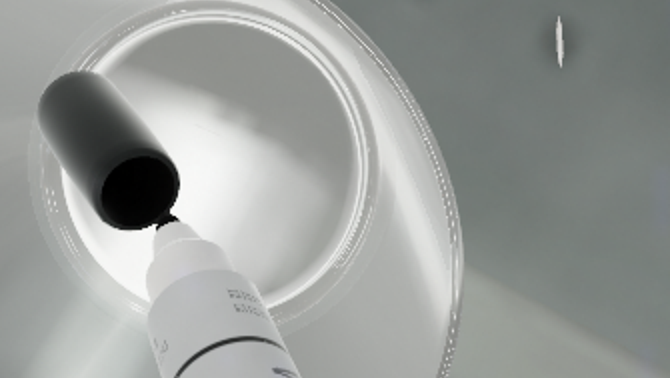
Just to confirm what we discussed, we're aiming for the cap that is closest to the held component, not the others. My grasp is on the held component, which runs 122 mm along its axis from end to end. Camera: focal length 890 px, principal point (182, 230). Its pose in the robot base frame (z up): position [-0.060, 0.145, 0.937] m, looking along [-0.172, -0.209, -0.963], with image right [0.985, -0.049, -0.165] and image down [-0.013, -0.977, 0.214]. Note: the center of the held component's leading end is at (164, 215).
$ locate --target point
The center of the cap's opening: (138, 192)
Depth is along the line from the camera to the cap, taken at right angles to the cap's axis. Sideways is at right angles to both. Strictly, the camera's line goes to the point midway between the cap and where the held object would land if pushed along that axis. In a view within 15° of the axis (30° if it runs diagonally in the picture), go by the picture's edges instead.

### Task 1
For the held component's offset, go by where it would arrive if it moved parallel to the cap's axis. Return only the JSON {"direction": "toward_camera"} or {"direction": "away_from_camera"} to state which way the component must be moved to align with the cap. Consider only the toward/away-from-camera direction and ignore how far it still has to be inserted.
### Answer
{"direction": "away_from_camera"}
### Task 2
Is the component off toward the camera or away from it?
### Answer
toward
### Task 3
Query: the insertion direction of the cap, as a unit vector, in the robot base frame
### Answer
[-0.49, 0.32, -0.81]
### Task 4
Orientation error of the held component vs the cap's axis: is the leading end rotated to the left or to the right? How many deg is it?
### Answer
right, 9°
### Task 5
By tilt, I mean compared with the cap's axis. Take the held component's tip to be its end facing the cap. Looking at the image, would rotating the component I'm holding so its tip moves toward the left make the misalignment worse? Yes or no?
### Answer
No
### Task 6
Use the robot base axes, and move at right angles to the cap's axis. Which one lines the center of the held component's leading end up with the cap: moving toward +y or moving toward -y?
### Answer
-y
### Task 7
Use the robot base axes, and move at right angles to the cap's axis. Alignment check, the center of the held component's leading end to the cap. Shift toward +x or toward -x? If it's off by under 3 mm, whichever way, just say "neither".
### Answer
neither
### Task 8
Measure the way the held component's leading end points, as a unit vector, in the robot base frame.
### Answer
[-0.36, 0.40, -0.84]
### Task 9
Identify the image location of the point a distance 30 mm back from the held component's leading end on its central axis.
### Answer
(216, 345)
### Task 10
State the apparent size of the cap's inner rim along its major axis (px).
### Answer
78 px
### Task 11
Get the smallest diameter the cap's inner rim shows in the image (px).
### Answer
65 px
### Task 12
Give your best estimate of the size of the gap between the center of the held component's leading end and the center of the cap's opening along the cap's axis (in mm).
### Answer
16.7 mm
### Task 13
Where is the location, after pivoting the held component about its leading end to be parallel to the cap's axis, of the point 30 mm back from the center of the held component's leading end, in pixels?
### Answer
(246, 325)
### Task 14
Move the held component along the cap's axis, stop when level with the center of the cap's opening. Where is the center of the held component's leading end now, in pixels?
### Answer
(129, 169)
